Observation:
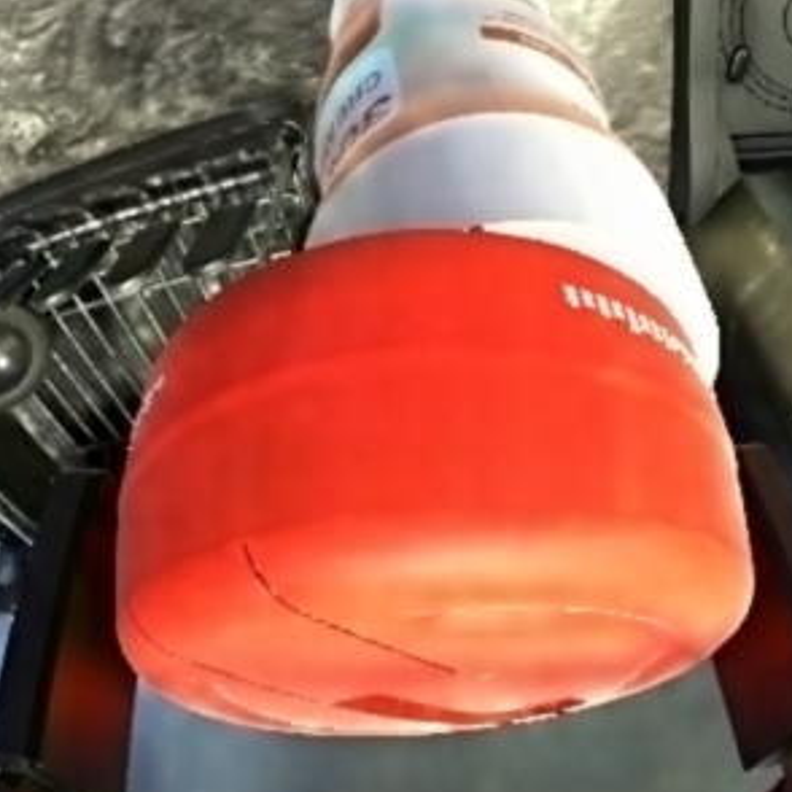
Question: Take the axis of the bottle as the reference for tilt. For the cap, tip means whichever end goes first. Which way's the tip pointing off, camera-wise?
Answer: Toward the camera.
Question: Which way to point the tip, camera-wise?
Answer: Away from the camera.
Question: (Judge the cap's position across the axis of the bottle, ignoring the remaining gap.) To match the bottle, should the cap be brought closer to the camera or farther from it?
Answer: Farther
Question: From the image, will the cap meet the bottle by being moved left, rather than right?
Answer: No
